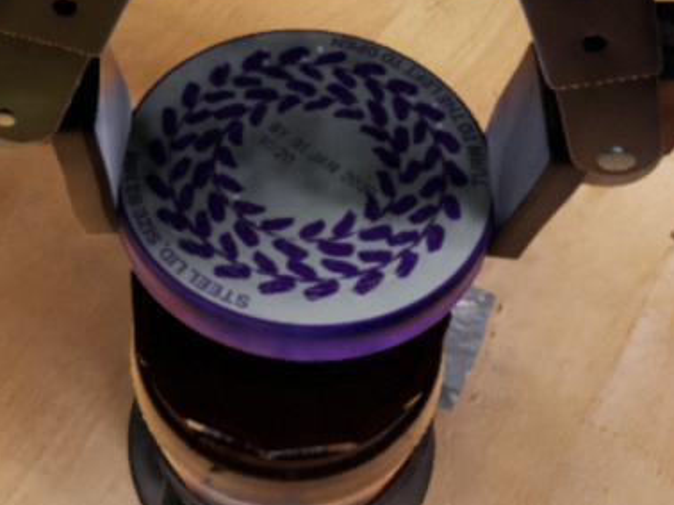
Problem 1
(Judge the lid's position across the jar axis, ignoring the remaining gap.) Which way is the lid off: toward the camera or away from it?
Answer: Away from the camera, 14.8 mm.

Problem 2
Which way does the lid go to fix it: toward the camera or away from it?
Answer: Toward the camera, 14.8 mm.

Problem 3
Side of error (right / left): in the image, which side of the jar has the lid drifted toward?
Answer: Right

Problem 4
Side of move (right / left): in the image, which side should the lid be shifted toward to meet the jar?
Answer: Left

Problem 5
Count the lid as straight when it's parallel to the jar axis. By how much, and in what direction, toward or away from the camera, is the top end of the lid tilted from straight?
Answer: 6° away from the camera

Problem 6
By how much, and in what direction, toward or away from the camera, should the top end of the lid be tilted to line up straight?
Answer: 6° toward the camera

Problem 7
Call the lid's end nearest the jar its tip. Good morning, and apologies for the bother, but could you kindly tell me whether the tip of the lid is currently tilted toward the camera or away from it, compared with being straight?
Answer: Toward
